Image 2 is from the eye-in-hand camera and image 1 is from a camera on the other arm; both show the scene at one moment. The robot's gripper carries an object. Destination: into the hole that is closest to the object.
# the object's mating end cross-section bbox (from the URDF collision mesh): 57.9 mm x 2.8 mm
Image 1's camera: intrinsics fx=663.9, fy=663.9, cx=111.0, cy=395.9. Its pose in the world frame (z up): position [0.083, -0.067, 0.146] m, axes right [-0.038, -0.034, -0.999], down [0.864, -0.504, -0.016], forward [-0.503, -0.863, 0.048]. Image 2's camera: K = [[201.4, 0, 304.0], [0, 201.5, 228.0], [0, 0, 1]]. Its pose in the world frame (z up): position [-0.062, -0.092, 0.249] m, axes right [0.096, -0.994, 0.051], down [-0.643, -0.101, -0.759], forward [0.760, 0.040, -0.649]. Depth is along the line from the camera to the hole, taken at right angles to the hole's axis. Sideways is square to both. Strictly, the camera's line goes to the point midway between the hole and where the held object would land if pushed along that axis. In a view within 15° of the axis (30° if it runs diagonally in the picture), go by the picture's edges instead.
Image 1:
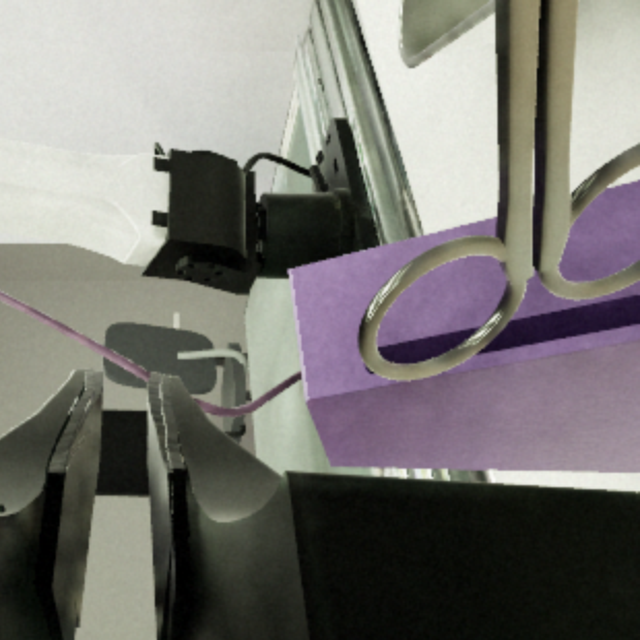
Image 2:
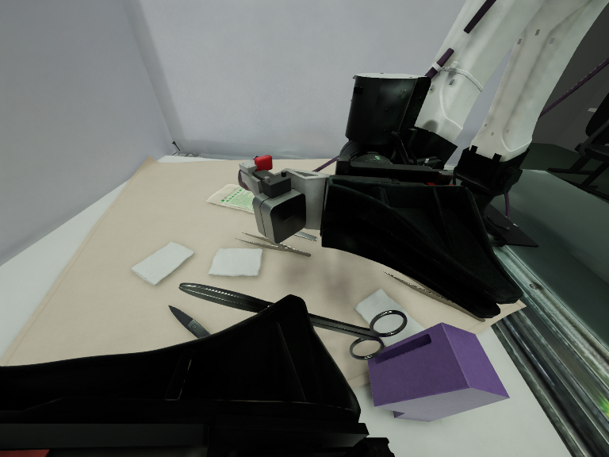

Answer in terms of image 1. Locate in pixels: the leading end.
[531, 326]
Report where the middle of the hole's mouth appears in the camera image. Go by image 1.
[534, 329]
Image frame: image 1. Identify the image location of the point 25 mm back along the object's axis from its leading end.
[532, 225]
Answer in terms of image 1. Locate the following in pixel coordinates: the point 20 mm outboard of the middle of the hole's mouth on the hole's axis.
[543, 261]
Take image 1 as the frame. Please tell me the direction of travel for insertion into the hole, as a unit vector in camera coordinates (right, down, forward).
[0.42, 0.49, 0.76]
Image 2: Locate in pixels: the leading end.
[391, 340]
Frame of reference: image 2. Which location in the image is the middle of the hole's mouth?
[399, 350]
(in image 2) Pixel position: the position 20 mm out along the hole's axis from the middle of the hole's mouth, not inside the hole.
[379, 344]
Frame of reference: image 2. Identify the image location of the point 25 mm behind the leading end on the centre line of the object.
[367, 334]
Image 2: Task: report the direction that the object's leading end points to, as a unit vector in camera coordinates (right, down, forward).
[0.88, 0.36, 0.30]
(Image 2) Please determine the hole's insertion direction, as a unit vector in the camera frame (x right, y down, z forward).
[0.90, 0.37, 0.23]
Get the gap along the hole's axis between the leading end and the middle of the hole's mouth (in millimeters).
9 mm
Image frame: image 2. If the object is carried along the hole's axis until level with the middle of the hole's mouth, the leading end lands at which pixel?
[399, 342]
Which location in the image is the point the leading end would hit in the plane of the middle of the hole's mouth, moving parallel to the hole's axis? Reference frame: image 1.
[528, 353]
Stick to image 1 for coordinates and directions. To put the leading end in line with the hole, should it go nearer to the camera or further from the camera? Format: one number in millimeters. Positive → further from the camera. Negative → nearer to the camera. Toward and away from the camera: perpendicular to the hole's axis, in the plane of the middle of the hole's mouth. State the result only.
5
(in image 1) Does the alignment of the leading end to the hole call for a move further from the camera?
Yes
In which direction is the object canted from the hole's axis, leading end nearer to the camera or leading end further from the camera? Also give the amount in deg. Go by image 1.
Nearer, 2.3°
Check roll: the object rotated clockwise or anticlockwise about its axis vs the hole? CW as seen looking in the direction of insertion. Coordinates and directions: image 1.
Anticlockwise
